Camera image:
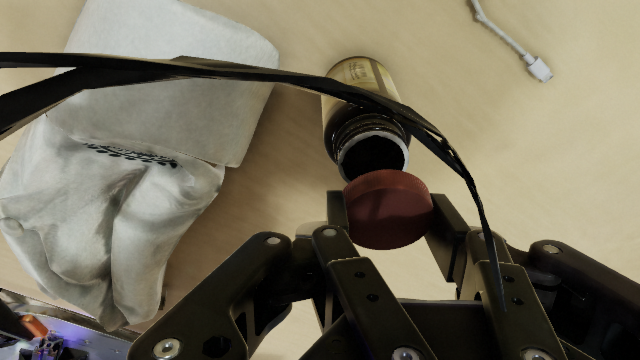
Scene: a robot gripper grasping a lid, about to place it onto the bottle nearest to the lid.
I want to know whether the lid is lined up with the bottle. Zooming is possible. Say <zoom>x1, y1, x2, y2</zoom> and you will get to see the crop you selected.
<zoom>260, 90, 440, 270</zoom>
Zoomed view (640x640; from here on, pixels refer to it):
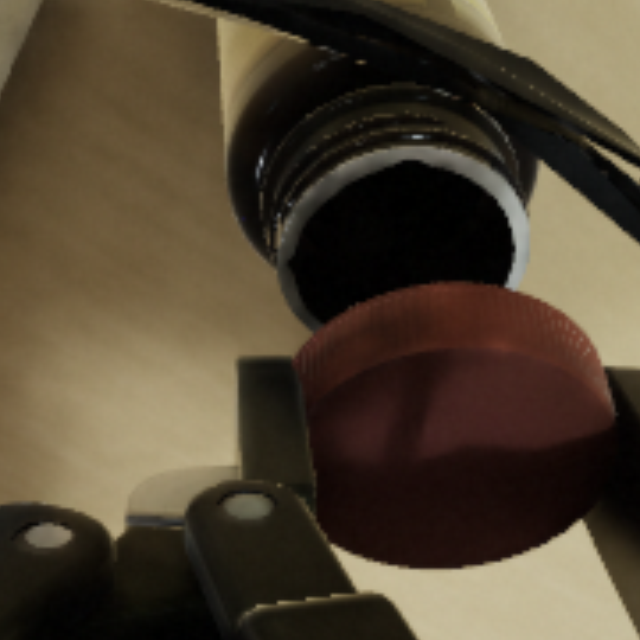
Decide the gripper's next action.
Swing the lid's back end 3.3 degrees to the right and 3.9 degrees nearer to the camera, pivoting on its leading end. Move the lid 6.7 mm nearer to the camera. Then guide it straight on.
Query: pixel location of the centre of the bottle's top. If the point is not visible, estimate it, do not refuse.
(403, 259)
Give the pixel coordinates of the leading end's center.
(439, 404)
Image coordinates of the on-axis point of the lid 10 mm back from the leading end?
(448, 463)
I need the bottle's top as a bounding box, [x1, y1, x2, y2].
[276, 150, 528, 358]
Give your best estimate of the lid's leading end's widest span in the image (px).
328
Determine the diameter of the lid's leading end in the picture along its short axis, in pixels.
225
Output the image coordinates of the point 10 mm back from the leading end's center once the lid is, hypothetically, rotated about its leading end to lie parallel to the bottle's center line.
(452, 459)
